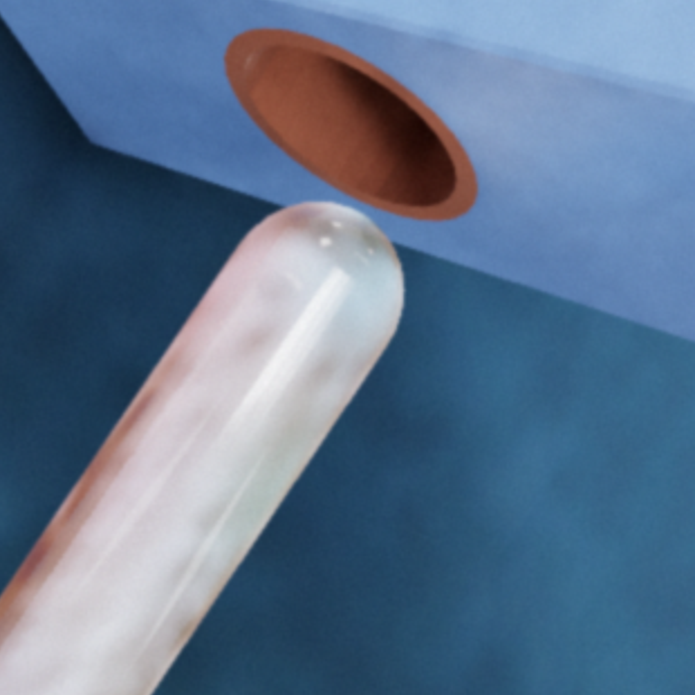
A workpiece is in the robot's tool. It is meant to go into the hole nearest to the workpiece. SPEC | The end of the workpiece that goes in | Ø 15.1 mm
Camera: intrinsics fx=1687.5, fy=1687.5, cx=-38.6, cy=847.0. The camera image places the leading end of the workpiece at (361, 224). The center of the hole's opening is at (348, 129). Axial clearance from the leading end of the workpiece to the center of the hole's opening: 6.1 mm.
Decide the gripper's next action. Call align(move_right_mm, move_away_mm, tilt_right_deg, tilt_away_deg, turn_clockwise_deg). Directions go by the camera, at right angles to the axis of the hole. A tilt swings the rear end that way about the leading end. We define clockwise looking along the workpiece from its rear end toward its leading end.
align(-5.2, 0.1, 2, 4, 0)
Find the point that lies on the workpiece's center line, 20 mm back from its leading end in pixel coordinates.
(230, 417)
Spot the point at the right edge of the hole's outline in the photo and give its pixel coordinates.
(451, 196)
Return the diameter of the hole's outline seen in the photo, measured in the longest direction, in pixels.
245
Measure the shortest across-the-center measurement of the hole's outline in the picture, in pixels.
104
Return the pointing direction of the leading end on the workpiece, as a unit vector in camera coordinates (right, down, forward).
[0.56, -0.83, 0.02]
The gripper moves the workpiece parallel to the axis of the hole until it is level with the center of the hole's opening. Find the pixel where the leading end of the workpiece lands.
(400, 162)
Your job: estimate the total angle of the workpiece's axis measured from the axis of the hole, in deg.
5
